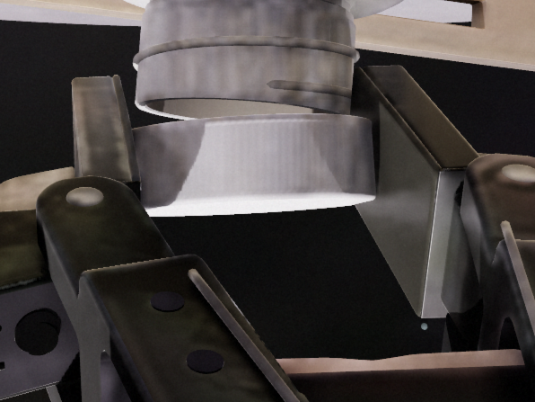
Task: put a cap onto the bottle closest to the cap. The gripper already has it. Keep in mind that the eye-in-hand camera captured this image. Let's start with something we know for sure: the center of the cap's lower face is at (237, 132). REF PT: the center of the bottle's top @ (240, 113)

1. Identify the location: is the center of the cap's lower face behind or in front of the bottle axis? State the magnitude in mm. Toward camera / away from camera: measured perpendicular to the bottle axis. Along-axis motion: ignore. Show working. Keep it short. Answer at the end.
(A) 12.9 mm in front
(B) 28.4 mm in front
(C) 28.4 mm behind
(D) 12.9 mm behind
Leading end at (237, 132), bottle at (240, 113)
Gap along the axis ≈ 4.6 mm
Pushed straight on, it lands at (239, 102)
Its miss has a component of 10.6 px toward the viewer
Scale that way ≈ 0.82 px/mm
Offset = 10.6 / 0.82 = 12.9 mm
Answer: A
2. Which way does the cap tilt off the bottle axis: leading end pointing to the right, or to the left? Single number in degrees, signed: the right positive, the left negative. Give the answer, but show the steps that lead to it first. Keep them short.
Leading end at (237, 132)
10 mm back along its center line: (242, 198)
If it were straight, that would be at (233, 198)
The difference has a component of 9.0 px to the right
At about 6.72 px/mm, that's 9.0 / 6.72 = 1.3 mm
Its back end leans asin(1.3 / 10) = 7° that way, so its leading end points to the left
Answer: -7
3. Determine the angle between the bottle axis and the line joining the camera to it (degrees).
83
